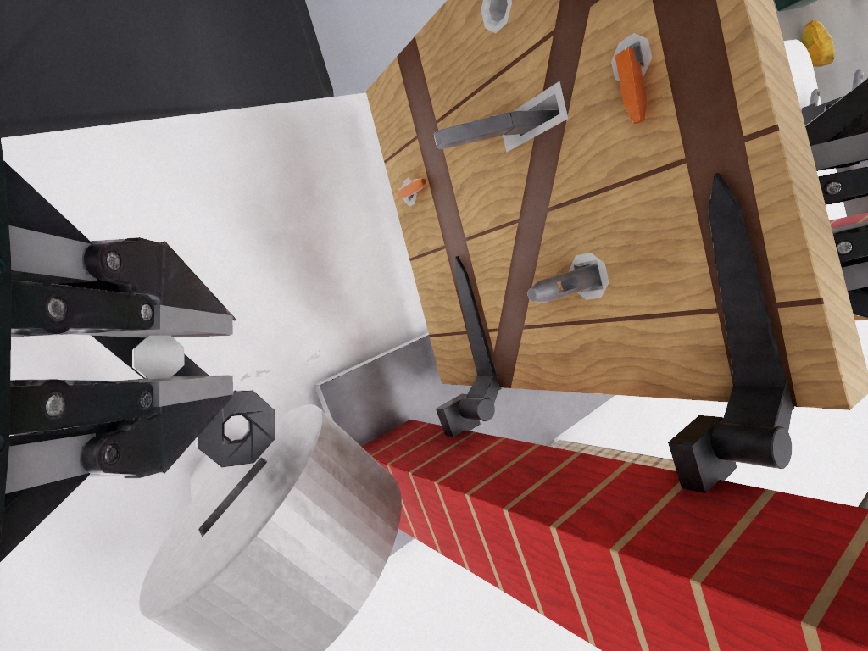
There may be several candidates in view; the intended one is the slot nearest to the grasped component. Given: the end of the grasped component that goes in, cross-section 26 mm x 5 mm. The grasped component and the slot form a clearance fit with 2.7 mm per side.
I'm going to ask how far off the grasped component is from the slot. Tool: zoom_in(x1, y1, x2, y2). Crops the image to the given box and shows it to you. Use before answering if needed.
zoom_in(80, 250, 410, 580)
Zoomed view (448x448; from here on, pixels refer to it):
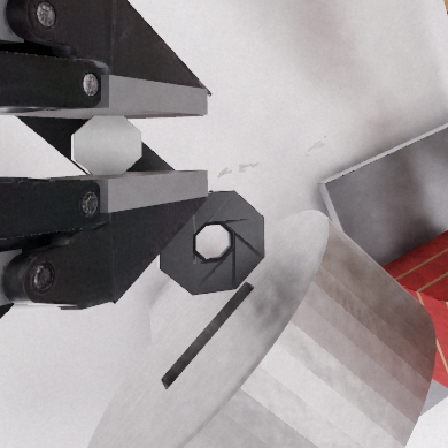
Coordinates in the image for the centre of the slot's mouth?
[208, 332]
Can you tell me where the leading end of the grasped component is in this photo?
[248, 271]
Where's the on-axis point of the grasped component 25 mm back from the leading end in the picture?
[177, 211]
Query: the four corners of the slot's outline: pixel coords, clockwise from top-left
[245, 281], [255, 286], [166, 390], [160, 379]
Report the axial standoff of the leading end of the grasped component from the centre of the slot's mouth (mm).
3.6
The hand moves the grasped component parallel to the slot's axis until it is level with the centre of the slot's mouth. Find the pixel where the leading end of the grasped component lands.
[258, 280]
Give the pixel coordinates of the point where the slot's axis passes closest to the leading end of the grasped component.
[198, 324]
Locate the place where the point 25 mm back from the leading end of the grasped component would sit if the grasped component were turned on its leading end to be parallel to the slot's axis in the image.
[176, 211]
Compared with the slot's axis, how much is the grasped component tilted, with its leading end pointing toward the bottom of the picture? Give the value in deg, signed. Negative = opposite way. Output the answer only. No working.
0
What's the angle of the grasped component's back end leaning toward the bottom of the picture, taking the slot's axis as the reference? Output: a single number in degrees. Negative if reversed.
0
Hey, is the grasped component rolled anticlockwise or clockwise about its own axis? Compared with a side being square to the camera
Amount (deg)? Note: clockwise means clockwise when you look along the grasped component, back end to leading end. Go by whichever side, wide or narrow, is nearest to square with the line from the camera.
3° anticlockwise
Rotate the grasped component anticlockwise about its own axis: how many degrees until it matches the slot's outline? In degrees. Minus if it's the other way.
0
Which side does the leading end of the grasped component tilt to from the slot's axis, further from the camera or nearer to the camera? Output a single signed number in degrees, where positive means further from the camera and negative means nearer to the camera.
0
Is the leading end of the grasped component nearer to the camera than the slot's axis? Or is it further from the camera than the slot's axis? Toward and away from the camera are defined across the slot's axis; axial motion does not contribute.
Nearer
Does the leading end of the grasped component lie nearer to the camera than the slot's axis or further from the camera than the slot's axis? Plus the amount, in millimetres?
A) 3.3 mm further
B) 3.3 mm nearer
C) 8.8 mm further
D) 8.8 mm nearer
B
